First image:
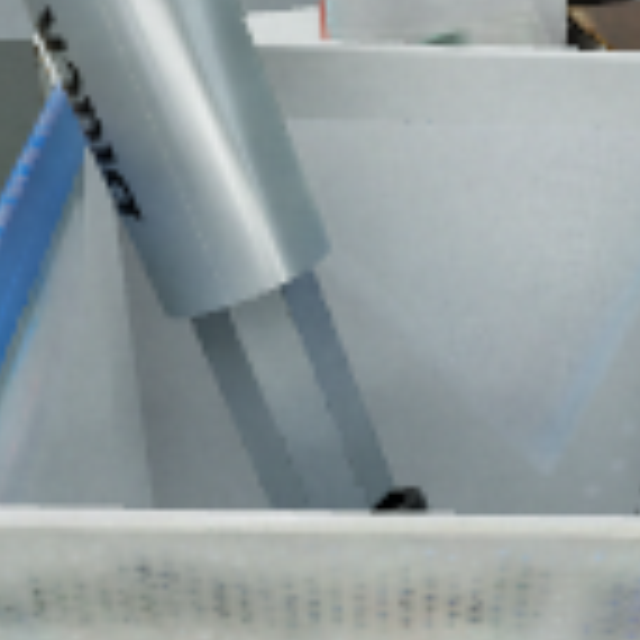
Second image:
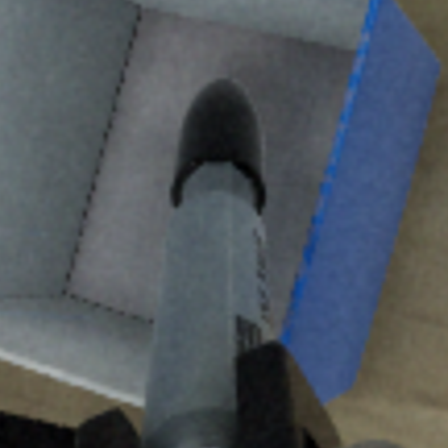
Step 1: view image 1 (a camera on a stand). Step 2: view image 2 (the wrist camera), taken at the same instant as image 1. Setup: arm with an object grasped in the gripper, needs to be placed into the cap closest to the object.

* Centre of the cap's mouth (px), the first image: (342, 520)
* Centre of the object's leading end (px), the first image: (335, 501)
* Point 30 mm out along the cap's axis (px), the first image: (256, 296)
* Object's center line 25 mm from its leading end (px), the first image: (259, 316)
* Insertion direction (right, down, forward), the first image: [0.35, 0.91, 0.20]
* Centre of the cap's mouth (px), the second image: (218, 197)
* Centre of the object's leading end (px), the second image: (217, 194)
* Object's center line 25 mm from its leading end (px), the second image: (217, 237)
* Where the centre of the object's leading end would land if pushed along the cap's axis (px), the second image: (218, 187)
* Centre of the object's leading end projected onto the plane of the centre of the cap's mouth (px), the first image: (344, 524)
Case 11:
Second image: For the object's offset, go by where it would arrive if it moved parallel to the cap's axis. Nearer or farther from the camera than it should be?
nearer
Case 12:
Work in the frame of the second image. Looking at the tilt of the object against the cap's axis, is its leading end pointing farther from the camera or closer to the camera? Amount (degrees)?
11.0° farther
